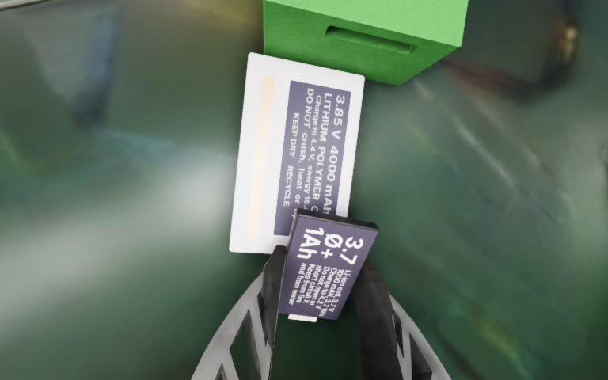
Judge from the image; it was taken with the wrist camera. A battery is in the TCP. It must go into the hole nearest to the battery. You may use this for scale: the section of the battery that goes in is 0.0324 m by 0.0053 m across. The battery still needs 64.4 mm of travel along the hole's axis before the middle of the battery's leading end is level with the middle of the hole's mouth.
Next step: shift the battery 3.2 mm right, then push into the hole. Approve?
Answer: Not yet. Swing the battery's back end 12° right and 19° towards the camera, pivoting on its leading end. Then make that move, and push it straight in.
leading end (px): (339, 218)
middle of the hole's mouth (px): (371, 40)
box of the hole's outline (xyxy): [324, 24, 419, 54]
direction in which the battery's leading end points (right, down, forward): [0.26, -0.88, -0.40]
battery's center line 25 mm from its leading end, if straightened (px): (331, 283)
